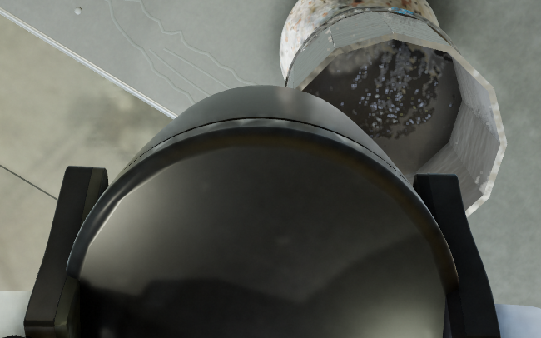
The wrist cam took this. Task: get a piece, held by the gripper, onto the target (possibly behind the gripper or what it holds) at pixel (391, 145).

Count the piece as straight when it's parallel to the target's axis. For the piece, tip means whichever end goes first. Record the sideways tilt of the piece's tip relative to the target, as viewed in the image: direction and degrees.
Left, 2.6°
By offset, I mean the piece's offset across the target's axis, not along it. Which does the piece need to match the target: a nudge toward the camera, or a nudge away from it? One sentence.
It needs a nudge toward the camera.
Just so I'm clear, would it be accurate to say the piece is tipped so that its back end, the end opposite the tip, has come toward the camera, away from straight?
No
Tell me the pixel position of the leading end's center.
[261, 204]
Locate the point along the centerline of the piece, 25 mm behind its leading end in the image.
[262, 253]
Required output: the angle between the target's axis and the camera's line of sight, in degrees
15.7
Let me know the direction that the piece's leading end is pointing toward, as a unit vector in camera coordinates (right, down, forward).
[0.06, -0.27, 0.96]
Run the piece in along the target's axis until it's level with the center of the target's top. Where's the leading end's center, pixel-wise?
[266, 173]
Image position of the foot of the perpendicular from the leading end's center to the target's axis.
[402, 173]
